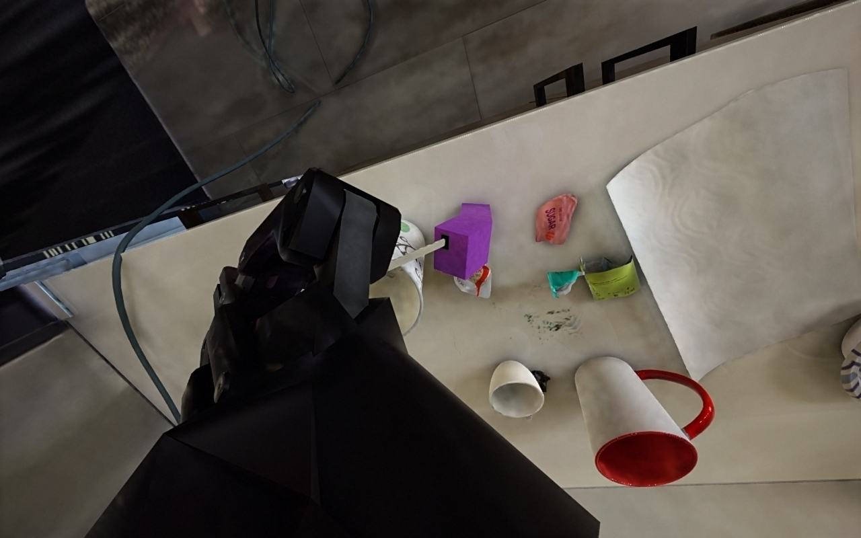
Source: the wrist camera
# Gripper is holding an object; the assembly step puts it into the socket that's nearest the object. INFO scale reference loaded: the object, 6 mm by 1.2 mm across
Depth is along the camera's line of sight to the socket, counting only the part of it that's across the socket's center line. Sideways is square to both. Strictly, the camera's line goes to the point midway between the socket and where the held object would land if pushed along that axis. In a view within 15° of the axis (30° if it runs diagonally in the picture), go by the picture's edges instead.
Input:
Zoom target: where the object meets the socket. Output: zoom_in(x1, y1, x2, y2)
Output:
zoom_in(390, 190, 490, 290)
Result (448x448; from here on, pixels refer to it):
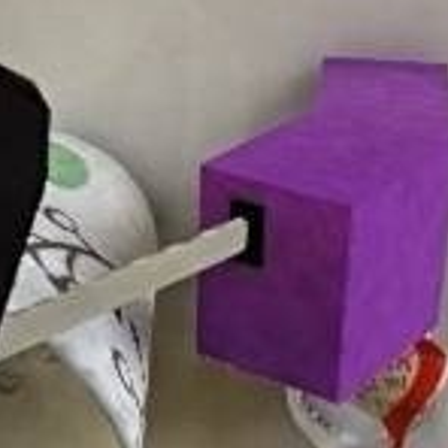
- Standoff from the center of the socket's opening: 6 mm
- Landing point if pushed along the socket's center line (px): [262, 222]
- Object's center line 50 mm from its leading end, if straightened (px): [55, 341]
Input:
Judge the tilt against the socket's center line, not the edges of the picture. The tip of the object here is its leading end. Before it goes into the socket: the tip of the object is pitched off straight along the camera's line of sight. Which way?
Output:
Away from the lens
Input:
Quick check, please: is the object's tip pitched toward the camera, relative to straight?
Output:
No
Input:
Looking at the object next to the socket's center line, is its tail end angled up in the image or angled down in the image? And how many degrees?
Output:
Up, 4°
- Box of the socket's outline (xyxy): [229, 197, 264, 268]
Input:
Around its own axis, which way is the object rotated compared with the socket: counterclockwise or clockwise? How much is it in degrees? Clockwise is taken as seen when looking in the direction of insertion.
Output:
Can't tell exactly from this view: somewhere between 14° clockwise and 14° counterclockwise. A closer look or another angle would help.
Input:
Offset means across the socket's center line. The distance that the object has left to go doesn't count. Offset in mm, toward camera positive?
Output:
5 mm
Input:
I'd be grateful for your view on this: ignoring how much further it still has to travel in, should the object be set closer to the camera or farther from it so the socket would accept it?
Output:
farther
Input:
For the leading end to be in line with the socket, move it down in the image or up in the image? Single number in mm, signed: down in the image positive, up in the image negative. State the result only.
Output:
0
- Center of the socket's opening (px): [246, 233]
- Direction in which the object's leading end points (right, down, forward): [0.60, -0.31, 0.73]
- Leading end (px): [244, 233]
